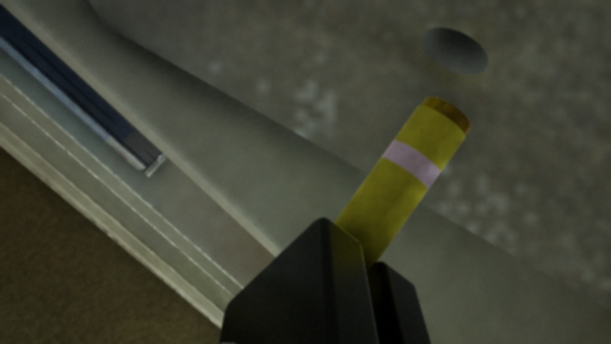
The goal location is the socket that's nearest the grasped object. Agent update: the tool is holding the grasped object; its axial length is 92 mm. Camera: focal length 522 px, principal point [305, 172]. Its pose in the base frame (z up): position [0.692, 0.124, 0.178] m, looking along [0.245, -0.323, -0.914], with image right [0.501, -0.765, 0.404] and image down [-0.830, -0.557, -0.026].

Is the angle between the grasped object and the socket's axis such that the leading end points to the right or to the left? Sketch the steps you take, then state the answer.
Leading end at [449, 110]
10 mm back along its center line: [409, 166]
If it were straight, that would be at [418, 168]
The difference has a component of 8.5 px to the left
At about 7.21 px/mm, that's 8.5 / 7.21 = 1.2 mm
Its back end leans asin(1.2 / 10) = 7° that way, so its leading end points to the right
So: right

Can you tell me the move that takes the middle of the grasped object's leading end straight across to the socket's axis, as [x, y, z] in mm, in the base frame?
[0.0, 6.2, 4.4]

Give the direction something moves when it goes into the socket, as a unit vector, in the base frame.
[1.00, 0.00, 0.00]

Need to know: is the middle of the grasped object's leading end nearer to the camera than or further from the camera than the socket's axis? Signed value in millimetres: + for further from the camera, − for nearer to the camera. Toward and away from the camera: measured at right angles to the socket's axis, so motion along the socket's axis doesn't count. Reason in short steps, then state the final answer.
Leading end at [449, 110], socket at [454, 52]
Gap along the axis ≈ 4.4 mm
Pushed straight in, it lands at [462, 86]
Its miss has a component of 27.0 px further from the camera
Scale that way ≈ 3.91 px/mm
Offset = 27.0 / 3.91 = 6.9 mm
So: 6.9

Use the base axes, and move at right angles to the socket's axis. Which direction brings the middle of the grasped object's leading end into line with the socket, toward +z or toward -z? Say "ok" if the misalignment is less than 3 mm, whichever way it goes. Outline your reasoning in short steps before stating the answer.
Move to the right ≈ -3.3 mm, along [0.00, -0.87, 0.48]
Move further from the camera ≈ -6.9 mm, along [0.00, -0.48, -0.87]
z: -3.3 × 0.48 + -6.9 × -0.87 = 4.4 mm
So: +z

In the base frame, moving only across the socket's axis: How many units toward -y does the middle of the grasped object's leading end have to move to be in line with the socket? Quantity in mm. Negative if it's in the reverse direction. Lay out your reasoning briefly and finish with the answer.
Move to the right ≈ -3.3 mm, along [0.00, -0.87, 0.48]
Move further from the camera ≈ -6.9 mm, along [0.00, -0.48, -0.87]
y: -3.3 × -0.87 + -6.9 × -0.48 = 6.2 mm
So: -6.2

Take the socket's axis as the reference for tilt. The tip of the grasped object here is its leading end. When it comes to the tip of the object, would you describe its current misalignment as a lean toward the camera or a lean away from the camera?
Toward

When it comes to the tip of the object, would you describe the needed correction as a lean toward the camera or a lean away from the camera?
Away

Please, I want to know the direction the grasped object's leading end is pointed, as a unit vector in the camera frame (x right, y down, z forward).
[0.59, -0.81, 0.05]

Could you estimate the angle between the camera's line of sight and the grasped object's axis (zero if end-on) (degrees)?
73°

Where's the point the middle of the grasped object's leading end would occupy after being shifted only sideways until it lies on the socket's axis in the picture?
[439, 78]
